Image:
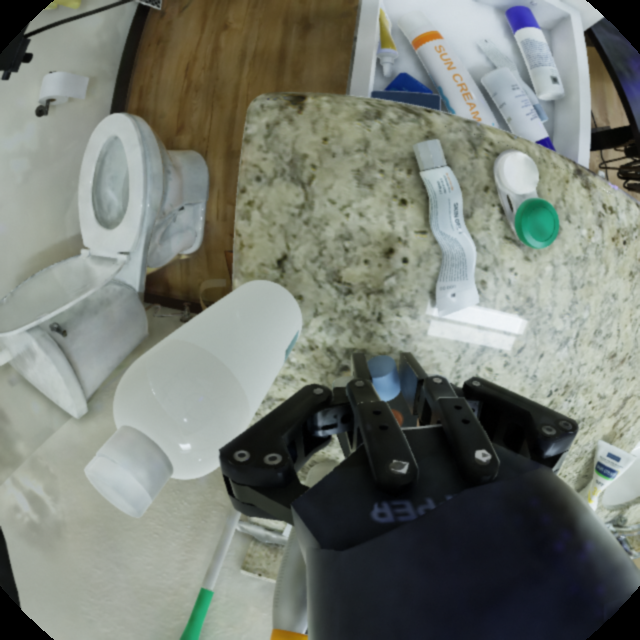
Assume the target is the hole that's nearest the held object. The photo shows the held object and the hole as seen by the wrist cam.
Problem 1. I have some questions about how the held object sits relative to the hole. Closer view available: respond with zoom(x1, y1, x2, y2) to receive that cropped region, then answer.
zoom(320, 340, 430, 450)
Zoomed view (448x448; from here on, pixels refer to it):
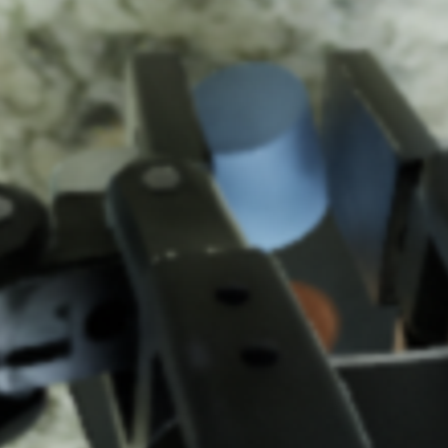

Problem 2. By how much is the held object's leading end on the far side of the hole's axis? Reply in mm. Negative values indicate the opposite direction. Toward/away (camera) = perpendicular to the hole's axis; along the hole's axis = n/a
10.3

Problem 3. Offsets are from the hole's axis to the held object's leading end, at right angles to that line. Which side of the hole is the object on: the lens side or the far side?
the far side

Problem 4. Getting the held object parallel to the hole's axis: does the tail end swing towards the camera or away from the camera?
away

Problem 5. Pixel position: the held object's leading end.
[263, 201]

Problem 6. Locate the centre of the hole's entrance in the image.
[262, 333]

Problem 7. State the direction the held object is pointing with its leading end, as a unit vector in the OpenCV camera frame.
[0.32, 0.83, 0.46]

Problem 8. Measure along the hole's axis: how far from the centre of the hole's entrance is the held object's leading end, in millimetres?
17.1 mm

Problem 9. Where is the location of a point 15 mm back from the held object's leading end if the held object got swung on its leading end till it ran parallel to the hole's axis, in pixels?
[245, 120]

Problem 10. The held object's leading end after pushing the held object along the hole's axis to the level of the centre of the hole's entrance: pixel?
[281, 284]
